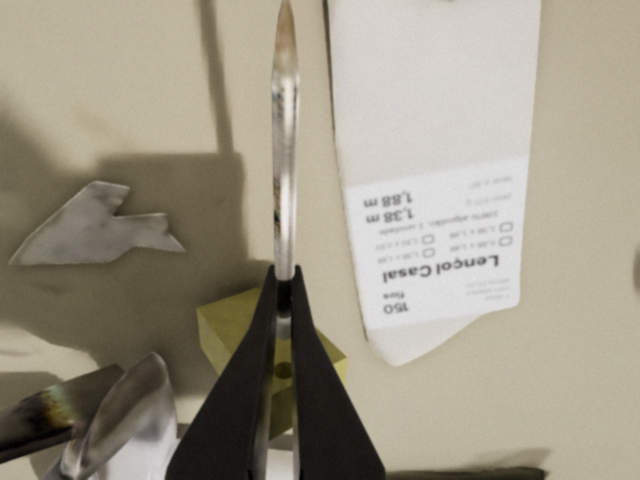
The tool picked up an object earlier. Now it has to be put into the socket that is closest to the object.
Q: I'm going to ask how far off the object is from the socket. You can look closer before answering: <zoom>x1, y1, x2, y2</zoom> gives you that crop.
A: <zoom>210, 260, 360, 410</zoom>
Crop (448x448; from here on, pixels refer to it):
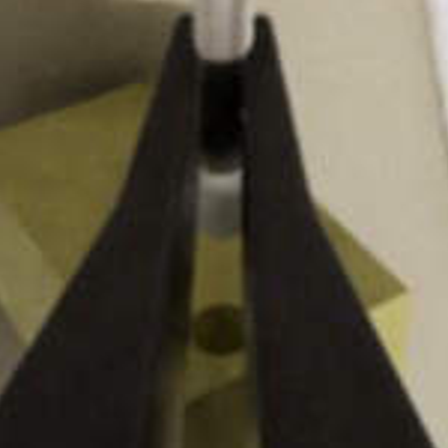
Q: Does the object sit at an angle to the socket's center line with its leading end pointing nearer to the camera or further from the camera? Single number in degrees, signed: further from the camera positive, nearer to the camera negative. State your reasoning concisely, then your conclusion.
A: If it were straight, the object would be seen about 49° from end-on
It's seen about 36° from end-on
Its back end leans 49 - 36 = 13° nearer to the camera, so its leading end points further from the camera
Final answer: 13
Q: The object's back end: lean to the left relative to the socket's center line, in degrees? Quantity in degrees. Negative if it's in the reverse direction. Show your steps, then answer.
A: Leading end at (221, 218)
30 mm back along its center line: (222, 74)
If it were straight, that would be at (224, 39)
The difference has a component of 1.9 px to the left
At about 7.92 px/mm, that's 1.9 / 7.92 = 0.2 mm
Its back end leans asin(0.2 / 30) = 0° that way
Final answer: 0
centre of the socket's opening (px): (222, 329)
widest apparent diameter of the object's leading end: 51 px
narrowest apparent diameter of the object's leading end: 42 px
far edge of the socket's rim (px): (223, 303)
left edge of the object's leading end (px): (196, 218)
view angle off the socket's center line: 44°
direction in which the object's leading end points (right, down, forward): [-0.06, 0.74, 0.67]
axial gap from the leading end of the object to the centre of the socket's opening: 21.9 mm
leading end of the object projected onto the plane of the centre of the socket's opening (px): (220, 332)
